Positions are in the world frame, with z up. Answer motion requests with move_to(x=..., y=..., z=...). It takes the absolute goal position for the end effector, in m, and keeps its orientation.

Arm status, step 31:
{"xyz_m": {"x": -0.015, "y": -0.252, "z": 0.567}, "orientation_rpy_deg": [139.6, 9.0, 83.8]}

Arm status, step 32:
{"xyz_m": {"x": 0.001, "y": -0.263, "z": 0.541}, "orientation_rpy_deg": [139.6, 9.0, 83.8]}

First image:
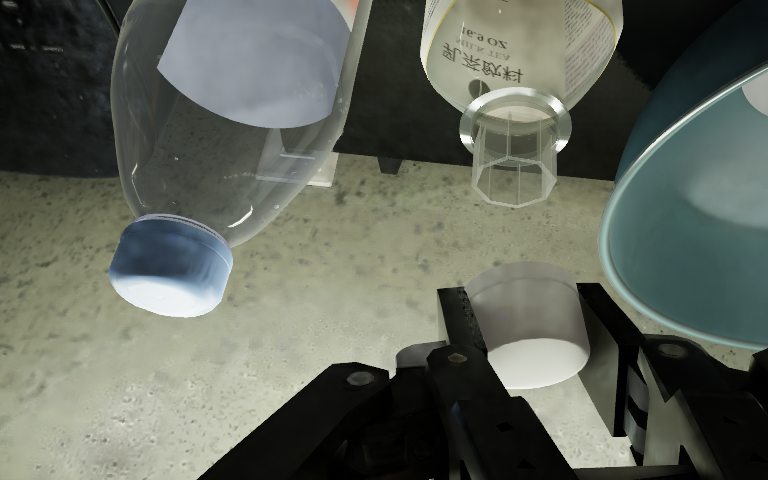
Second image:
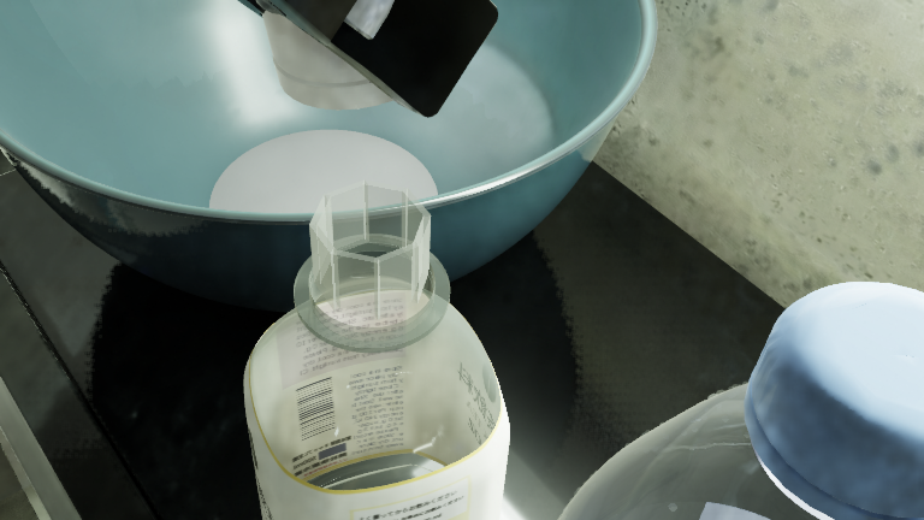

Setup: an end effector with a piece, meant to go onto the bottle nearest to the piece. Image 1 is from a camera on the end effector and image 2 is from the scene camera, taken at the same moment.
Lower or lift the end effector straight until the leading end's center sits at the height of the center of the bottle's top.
move_to(x=0.001, y=-0.263, z=0.506)
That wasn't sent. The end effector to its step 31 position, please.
move_to(x=-0.015, y=-0.252, z=0.567)
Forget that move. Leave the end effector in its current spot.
move_to(x=0.001, y=-0.263, z=0.541)
